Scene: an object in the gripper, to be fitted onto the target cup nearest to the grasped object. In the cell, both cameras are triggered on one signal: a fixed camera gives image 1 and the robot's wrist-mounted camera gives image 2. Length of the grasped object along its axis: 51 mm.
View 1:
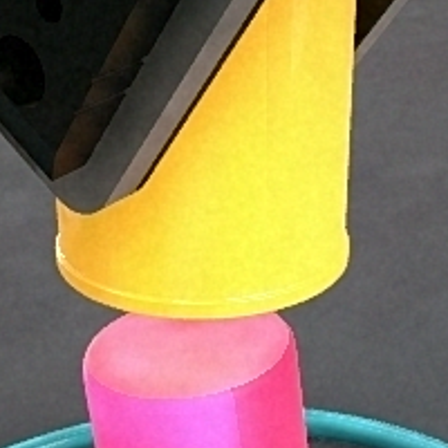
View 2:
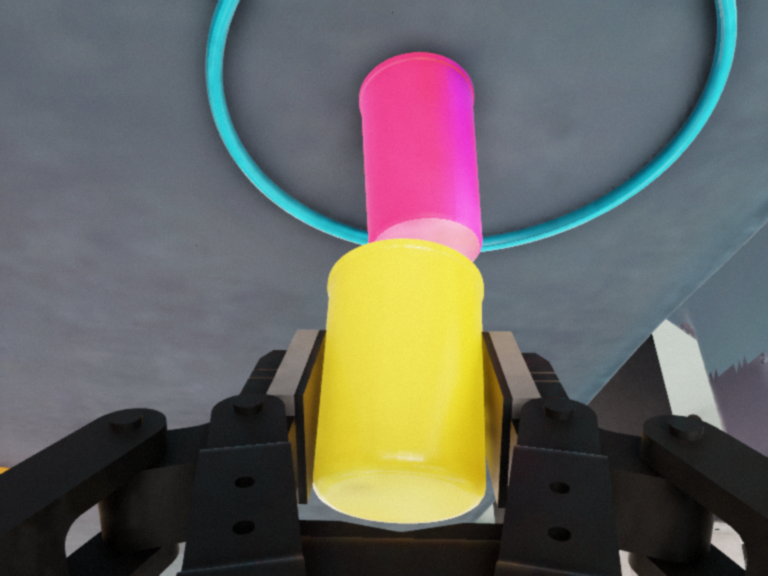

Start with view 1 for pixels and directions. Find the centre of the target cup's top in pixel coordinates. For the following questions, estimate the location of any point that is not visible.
(186, 339)

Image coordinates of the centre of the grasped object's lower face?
(202, 252)

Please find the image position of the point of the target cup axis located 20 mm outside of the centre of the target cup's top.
(165, 193)

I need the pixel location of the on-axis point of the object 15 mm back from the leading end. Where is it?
(200, 135)

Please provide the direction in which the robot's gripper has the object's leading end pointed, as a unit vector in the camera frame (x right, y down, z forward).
[0.01, 0.80, 0.60]

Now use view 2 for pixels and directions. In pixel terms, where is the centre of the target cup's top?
(426, 253)

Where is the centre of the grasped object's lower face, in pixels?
(405, 288)

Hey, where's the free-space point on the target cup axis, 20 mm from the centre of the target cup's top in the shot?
(430, 324)

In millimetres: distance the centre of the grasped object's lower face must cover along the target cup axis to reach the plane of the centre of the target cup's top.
10.0 mm

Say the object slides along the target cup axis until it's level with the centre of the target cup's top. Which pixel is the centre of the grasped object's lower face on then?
(403, 253)

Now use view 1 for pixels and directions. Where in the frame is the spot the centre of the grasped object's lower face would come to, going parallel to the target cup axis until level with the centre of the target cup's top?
(211, 321)

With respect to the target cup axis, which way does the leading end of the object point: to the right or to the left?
Left

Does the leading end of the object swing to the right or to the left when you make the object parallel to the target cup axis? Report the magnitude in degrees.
Right, 6 degrees

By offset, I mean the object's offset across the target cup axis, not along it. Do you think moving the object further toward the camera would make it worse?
No

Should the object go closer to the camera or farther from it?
Closer

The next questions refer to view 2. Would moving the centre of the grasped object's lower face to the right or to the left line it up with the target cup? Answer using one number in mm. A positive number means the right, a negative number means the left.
5.5

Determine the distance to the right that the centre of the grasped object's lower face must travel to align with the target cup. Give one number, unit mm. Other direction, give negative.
5.5
